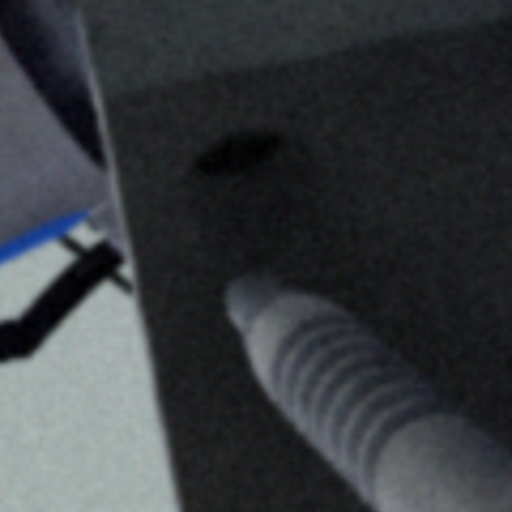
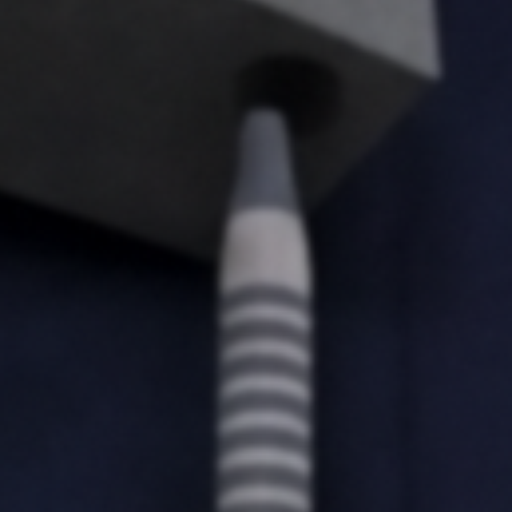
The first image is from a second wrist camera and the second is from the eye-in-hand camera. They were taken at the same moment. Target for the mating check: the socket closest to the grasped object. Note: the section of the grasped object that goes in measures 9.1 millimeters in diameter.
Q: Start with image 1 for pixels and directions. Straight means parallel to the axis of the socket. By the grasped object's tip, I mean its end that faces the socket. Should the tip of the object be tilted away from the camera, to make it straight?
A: No
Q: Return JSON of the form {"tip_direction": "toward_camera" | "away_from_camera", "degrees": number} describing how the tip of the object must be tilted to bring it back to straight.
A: {"tip_direction": "toward_camera", "degrees": 4}
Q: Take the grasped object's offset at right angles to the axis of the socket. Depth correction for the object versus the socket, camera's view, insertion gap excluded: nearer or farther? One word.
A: nearer
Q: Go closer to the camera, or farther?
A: Closer.
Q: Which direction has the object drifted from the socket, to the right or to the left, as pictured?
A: It has drifted to the left.
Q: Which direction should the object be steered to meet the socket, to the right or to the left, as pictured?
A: It should be steered to the right.
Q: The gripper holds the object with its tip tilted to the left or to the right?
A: The tip is tilted to the left.
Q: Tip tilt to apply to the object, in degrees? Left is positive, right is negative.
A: -10°
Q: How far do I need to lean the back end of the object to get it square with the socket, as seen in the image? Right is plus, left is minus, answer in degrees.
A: -10°
